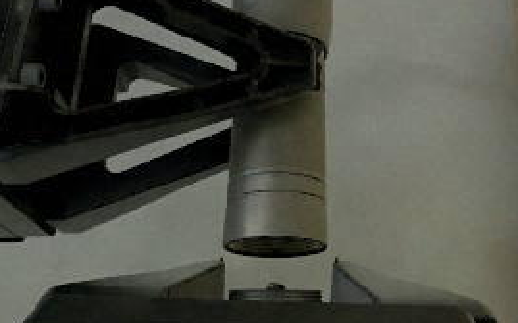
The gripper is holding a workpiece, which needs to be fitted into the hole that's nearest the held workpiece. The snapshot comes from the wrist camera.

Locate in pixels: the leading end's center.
[276, 282]
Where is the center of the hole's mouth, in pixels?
[276, 247]
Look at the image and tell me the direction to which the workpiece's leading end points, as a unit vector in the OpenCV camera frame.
[0.00, -0.93, 0.38]
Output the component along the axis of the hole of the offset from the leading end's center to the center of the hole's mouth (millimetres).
7
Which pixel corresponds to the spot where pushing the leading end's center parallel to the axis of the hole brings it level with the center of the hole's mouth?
[276, 253]
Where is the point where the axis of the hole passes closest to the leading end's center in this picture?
[275, 277]
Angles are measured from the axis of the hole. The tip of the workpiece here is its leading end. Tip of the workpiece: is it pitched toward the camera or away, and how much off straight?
Toward, 7°
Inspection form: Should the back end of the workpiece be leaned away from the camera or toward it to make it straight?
The back end should be leaned 7° toward the camera.
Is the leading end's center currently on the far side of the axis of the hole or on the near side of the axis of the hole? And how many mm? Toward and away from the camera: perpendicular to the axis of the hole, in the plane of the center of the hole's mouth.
Unclear from this view: probably between 1 mm to the far side and 11 mm to the far side. A closer look or another angle would help.
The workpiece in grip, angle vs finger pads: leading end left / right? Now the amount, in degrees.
Unclear from this view: somewhere between 16 deg left and 13 deg right. I'd look again from closer, or from another side.
